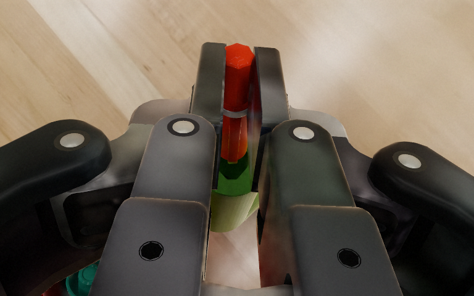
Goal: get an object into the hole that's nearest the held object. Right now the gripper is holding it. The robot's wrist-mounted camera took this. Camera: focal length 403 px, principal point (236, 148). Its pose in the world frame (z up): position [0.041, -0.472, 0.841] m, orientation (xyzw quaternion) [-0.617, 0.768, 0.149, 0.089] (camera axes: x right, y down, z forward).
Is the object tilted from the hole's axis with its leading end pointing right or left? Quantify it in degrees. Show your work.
Leading end at (231, 149)
50 mm back along its center line: (237, 61)
If it were straight, that would be at (253, 62)
The difference has a component of 15.5 px left
At about 3.82 px/mm, that's 15.5 / 3.82 = 4.1 mm
Its tail end leans asin(4.1 / 50) = 5° that way, so its leading end points right
=> 5° right

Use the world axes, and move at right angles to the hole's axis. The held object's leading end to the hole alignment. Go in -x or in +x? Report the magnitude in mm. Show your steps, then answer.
Move right ≈ 0.7 mm, along [-0.46, -0.84, -0.29]
Move away from the camera ≈ -4.4 mm, along [0.76, -0.20, -0.62]
x: 0.7 × -0.46 + -4.4 × 0.76 = -3.7 mm
=> 3.7 mm -x

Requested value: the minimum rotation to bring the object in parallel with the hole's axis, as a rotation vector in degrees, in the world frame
[4, 0, -3]

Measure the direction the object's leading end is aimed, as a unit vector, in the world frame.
[-0.48, 0.43, -0.77]

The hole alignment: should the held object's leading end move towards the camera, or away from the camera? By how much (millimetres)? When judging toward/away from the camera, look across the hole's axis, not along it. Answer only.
4.4 mm towards

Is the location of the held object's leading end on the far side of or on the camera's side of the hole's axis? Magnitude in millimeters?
4.4 mm to the far side
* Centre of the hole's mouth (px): (231, 160)
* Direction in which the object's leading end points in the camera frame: [-0.04, 0.46, 0.89]

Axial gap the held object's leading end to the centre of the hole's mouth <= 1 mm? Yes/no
Yes
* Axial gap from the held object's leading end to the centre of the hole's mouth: 0.5 mm
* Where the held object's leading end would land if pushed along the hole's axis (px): (231, 149)
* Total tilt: 5°
